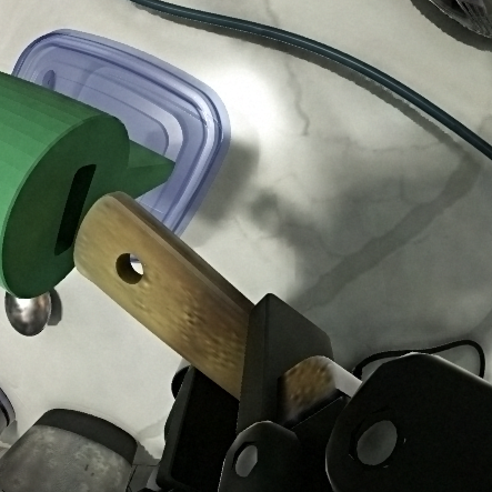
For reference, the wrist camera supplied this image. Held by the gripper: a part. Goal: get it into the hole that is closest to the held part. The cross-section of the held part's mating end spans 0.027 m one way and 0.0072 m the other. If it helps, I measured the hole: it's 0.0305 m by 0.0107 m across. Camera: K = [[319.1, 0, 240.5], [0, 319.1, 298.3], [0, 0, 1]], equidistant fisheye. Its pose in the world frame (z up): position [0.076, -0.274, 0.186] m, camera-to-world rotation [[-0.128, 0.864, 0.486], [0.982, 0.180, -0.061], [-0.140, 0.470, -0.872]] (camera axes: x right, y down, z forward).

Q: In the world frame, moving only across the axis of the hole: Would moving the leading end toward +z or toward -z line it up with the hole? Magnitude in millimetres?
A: 5.7 mm -z
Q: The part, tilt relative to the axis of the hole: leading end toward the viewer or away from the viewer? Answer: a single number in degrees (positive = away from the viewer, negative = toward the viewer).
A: +2
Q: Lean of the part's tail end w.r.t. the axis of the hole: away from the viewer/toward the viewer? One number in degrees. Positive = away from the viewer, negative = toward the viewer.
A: -2
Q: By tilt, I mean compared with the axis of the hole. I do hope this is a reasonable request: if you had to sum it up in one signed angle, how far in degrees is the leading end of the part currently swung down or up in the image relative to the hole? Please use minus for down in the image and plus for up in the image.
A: +10°
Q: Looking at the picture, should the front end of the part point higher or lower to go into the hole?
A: lower
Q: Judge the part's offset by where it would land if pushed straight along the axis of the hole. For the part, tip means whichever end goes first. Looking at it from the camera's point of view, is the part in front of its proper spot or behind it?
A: front
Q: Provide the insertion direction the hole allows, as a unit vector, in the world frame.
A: [-0.38, -0.92, 0.00]
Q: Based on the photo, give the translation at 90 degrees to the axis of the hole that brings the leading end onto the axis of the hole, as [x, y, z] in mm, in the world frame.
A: [2.3, -1.0, -5.7]
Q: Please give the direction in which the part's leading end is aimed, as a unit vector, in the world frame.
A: [-0.49, -0.86, -0.12]
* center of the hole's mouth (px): (73, 211)
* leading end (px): (86, 222)
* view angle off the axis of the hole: 63°
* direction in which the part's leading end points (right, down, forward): [-0.77, -0.64, -0.08]
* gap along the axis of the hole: 8.4 mm
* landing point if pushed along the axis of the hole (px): (63, 209)
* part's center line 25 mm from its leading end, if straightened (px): (162, 266)
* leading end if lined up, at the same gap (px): (94, 224)
